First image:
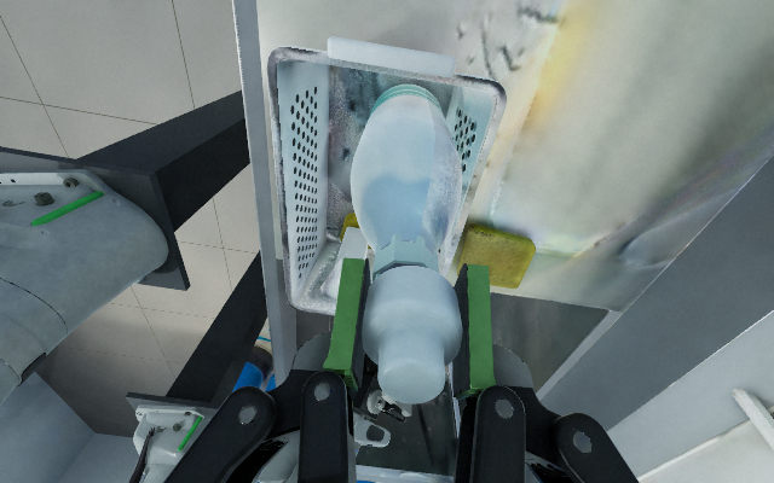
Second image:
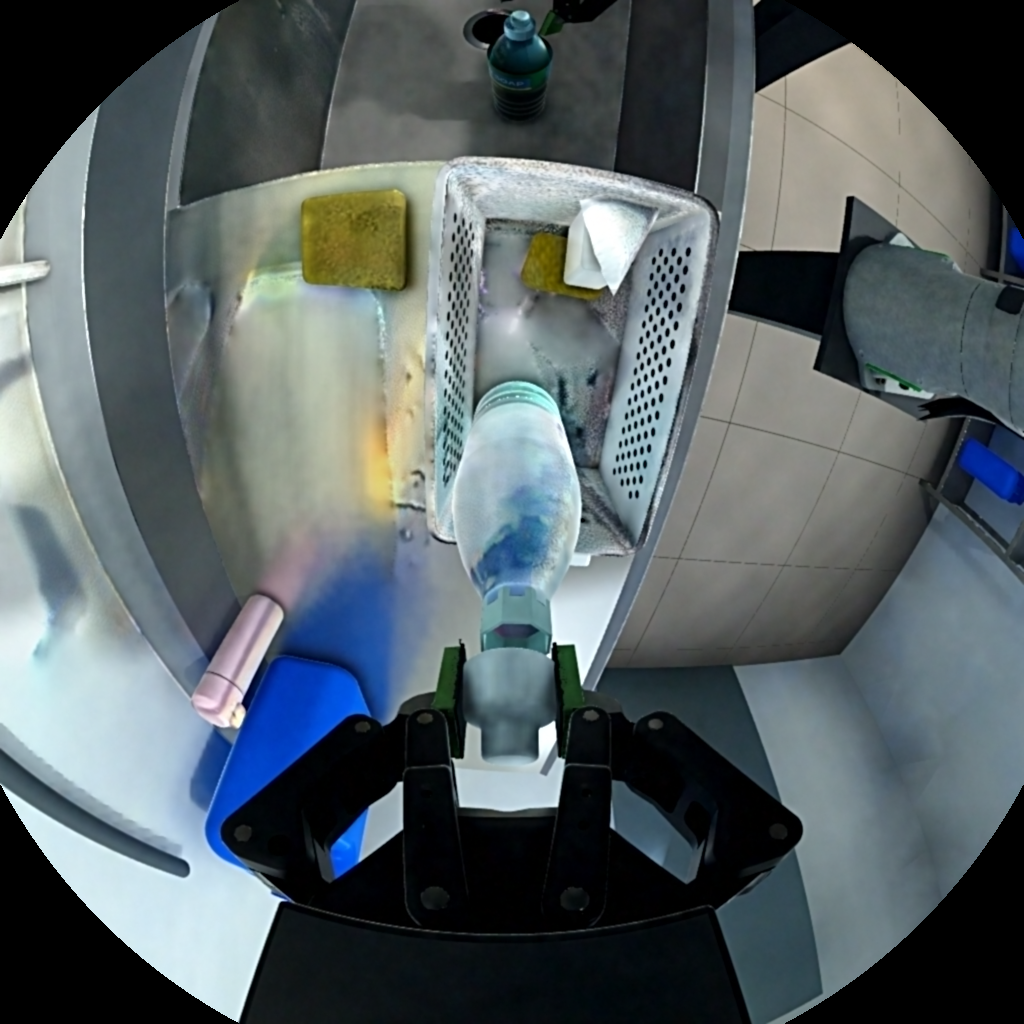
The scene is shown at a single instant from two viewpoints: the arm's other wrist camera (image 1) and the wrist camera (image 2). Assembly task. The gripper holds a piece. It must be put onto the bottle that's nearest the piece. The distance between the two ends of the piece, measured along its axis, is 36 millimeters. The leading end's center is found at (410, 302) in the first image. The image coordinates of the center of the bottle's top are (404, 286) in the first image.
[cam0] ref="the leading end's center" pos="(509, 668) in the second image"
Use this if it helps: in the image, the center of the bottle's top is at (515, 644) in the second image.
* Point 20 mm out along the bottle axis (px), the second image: (515, 687)
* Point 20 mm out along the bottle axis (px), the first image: (404, 326)
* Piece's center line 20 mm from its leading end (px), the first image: (411, 341)
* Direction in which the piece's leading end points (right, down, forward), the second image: [-0.01, -0.66, 0.75]
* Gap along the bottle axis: 10 mm
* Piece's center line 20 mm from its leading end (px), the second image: (510, 718)
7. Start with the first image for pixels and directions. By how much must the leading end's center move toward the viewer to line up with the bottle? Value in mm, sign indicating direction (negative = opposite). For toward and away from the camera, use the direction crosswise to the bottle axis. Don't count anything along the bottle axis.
-2
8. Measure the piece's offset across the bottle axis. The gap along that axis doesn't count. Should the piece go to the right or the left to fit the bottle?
It should go to the left.
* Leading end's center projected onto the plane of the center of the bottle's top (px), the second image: (510, 647)
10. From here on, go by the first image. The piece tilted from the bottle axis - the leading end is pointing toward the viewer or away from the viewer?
Away
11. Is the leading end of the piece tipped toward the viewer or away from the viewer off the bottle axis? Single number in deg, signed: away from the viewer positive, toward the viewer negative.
8
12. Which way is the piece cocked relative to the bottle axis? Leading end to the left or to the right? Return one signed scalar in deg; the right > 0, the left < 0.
0
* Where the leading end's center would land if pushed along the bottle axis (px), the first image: (410, 283)
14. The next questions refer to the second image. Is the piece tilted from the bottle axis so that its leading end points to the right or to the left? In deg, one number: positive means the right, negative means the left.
-1
